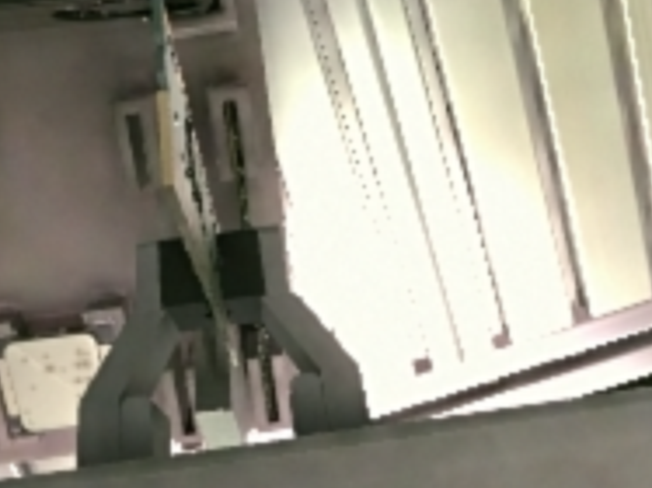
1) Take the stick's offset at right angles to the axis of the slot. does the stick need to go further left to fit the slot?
yes
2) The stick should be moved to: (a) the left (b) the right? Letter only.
a
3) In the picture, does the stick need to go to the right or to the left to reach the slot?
It needs to go to the left.
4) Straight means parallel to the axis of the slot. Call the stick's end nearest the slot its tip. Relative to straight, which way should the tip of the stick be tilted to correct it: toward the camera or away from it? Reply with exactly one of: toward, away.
toward
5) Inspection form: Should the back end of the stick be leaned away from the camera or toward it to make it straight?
The back end should be leaned 18° away from the camera.
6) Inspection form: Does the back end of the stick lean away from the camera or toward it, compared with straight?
The back end leans 18° toward the camera.
